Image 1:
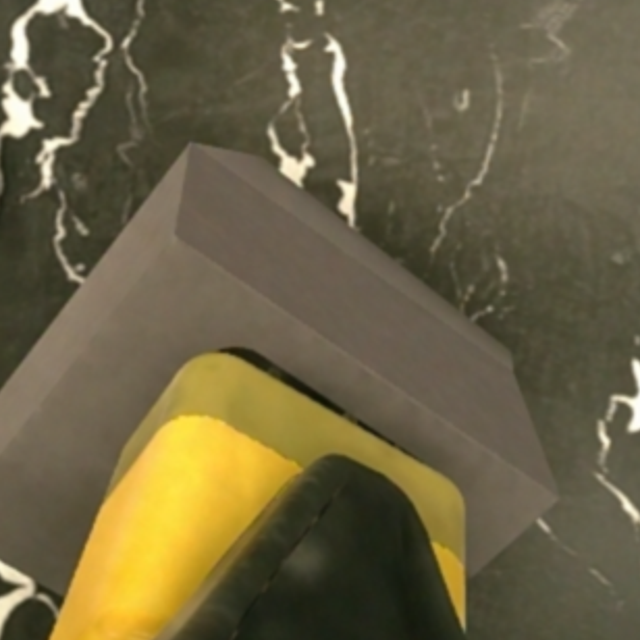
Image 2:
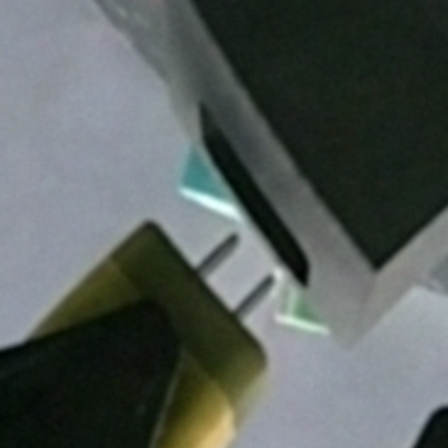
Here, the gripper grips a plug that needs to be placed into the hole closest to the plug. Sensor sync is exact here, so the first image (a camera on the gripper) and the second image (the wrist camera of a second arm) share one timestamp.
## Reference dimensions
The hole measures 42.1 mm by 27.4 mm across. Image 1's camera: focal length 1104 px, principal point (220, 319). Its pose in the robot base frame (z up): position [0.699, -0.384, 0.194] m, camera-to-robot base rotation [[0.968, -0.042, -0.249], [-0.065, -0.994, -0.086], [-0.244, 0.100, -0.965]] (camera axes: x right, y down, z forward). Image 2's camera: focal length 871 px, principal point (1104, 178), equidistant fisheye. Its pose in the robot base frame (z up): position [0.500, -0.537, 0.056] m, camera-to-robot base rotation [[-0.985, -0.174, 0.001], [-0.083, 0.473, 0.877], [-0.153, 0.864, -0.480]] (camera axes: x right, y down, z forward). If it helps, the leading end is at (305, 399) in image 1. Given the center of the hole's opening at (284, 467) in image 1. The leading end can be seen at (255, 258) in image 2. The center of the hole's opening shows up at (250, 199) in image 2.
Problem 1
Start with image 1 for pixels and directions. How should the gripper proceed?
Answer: Tilt the plug's back end 9° right and 5° to the near side, pivoting on its leading end. Roll it 6° clockwise, as seen from its back end. Shift the plug 3.5 mm left and 15.0 mm to the far side. Then slide it straight in.
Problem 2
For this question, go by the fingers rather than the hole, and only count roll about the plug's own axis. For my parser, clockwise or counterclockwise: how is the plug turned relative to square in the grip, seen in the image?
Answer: counterclockwise
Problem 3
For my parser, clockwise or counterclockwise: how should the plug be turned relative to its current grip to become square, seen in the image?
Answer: clockwise
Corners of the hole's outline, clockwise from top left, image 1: (227, 332), (448, 479), (334, 586), (120, 456)
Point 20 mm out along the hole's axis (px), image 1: (286, 554)
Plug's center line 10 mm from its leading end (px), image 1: (297, 444)
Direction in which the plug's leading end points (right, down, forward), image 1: [0.18, -0.55, 0.81]
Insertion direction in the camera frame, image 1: [0.04, -0.48, 0.88]
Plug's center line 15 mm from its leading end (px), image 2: (211, 302)
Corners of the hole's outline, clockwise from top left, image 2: (196, 90), (312, 259), (307, 295), (201, 146)
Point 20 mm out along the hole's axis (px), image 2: (183, 259)
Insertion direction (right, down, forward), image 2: [0.27, -0.56, 0.78]
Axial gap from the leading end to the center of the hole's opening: 4.3 mm
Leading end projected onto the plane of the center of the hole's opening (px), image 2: (269, 245)
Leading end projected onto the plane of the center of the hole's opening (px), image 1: (305, 383)
